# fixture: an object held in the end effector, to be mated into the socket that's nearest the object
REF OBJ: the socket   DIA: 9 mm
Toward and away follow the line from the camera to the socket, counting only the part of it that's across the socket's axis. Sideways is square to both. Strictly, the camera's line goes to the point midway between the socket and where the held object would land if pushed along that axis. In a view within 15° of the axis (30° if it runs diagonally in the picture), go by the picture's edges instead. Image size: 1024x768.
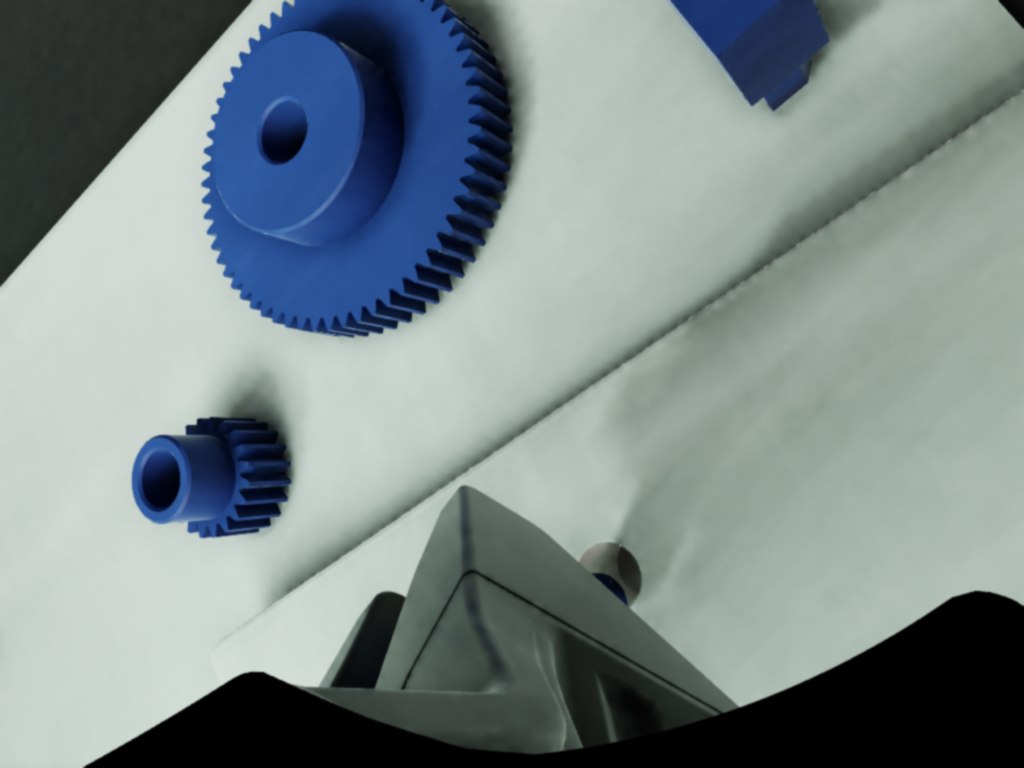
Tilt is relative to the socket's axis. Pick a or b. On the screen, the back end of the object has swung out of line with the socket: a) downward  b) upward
b
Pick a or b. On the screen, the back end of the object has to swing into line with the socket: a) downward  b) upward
a
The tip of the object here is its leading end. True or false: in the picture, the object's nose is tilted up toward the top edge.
False
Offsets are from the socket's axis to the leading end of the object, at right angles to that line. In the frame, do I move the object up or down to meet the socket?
up
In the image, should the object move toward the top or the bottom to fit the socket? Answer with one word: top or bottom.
top
